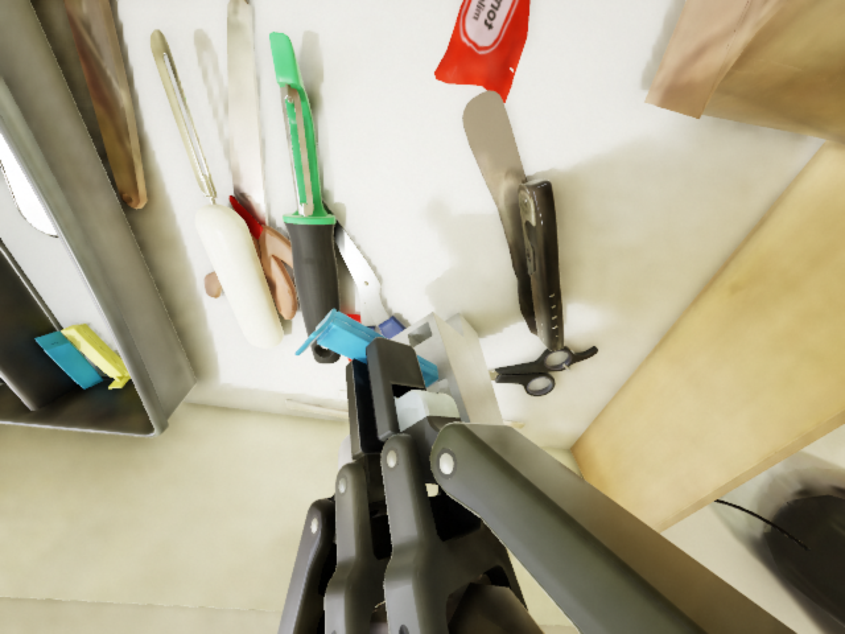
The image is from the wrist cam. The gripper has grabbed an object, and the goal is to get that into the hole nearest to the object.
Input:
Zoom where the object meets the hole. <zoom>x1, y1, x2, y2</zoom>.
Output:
<zoom>330, 330, 470, 470</zoom>
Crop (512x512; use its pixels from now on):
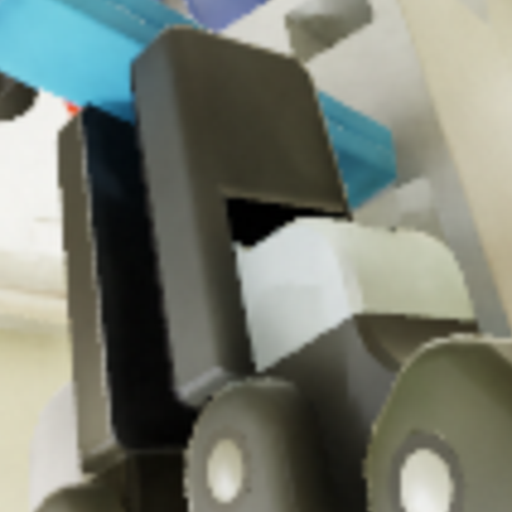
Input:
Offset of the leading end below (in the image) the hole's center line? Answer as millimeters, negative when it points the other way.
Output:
-5.6
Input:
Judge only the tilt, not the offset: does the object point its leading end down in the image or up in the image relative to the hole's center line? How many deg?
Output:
down, 1°
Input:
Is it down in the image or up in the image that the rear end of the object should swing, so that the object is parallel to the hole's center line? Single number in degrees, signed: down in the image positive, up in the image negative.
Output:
1
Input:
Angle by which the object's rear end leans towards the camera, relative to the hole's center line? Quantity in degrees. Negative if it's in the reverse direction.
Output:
-15
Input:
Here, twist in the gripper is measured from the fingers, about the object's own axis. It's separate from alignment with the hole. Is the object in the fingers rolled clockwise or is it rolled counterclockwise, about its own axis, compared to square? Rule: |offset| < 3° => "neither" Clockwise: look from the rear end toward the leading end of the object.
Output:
neither
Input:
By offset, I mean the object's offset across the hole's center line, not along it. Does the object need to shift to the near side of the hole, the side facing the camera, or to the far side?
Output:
near
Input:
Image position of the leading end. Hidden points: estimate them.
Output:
[362, 177]
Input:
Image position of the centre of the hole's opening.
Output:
[388, 236]
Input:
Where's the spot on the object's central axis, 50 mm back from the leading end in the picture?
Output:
[27, 11]
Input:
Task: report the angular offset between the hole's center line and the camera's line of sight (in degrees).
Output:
34°
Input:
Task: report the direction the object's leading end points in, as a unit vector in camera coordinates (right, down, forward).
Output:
[0.73, 0.48, 0.49]
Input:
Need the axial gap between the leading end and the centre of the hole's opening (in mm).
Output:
4.8 mm
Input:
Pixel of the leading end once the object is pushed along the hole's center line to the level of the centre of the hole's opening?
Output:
[381, 186]
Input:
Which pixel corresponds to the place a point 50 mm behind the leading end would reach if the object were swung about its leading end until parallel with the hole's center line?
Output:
[76, 38]
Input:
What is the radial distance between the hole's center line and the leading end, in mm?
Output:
6.9 mm
